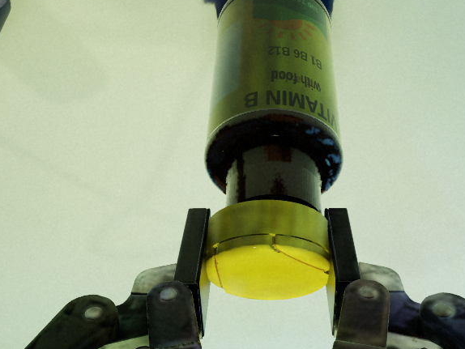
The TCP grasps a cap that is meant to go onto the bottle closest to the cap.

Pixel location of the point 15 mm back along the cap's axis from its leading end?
[267, 273]

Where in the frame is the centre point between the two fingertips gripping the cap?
[267, 231]

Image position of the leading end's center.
[268, 229]

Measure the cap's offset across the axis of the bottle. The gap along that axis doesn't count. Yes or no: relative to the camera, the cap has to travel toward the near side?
No

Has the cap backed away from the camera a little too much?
No

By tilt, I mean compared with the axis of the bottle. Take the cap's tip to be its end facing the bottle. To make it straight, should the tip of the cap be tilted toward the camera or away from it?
The tip should be tilted 6° away from the camera.

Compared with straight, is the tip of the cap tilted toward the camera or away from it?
The tip is tilted 6° toward the camera.

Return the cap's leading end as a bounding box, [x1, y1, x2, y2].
[207, 199, 329, 254]

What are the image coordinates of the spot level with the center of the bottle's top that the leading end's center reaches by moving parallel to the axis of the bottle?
[268, 221]

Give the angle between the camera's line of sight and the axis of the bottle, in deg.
56°

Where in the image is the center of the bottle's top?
[273, 223]

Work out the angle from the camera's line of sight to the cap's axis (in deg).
63°
